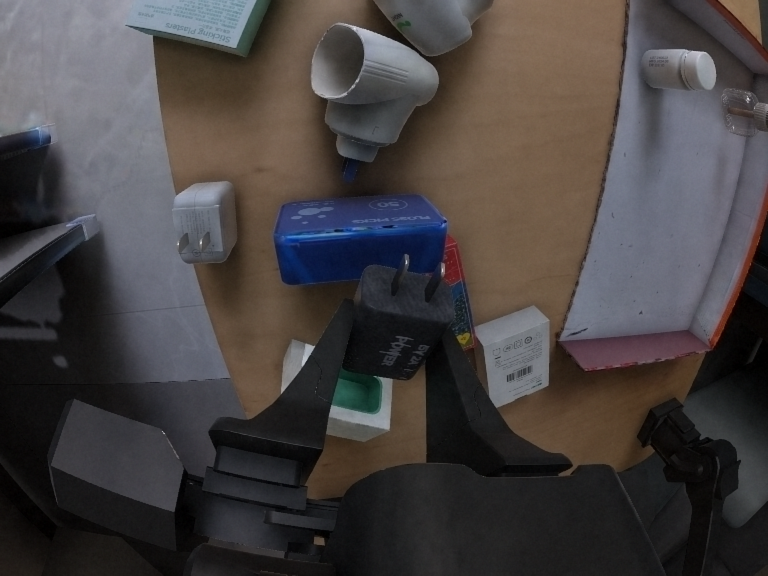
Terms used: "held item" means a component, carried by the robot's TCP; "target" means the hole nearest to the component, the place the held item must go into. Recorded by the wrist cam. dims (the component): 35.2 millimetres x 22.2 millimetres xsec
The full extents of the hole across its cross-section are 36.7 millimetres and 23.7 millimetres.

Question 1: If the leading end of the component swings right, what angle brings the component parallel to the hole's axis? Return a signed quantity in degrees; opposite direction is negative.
-11

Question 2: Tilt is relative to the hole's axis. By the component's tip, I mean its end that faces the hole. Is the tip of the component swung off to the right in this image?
Yes.

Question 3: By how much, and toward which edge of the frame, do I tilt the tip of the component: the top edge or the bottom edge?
6° toward the top edge

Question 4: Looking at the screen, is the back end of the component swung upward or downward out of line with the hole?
upward

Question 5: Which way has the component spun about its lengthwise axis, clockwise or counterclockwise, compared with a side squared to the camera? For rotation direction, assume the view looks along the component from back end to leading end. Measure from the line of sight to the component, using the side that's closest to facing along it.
Counterclockwise

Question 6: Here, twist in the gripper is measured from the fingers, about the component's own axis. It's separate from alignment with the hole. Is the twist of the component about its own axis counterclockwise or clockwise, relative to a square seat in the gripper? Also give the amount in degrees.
Counterclockwise, 1°

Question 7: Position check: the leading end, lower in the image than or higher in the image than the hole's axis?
Lower

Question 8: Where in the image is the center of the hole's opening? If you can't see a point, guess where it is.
(351, 389)

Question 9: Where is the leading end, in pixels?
(377, 356)

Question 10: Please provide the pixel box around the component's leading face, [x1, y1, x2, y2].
[337, 332, 414, 381]

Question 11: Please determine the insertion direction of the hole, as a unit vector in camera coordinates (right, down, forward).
[-0.45, 0.52, 0.72]

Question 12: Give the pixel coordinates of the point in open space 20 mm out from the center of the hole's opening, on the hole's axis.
(365, 377)

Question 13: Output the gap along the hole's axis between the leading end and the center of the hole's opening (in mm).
56.1 mm

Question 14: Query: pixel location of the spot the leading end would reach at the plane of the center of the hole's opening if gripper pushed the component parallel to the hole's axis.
(334, 392)

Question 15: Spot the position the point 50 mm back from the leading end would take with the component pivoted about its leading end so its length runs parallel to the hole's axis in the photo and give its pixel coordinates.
(439, 302)
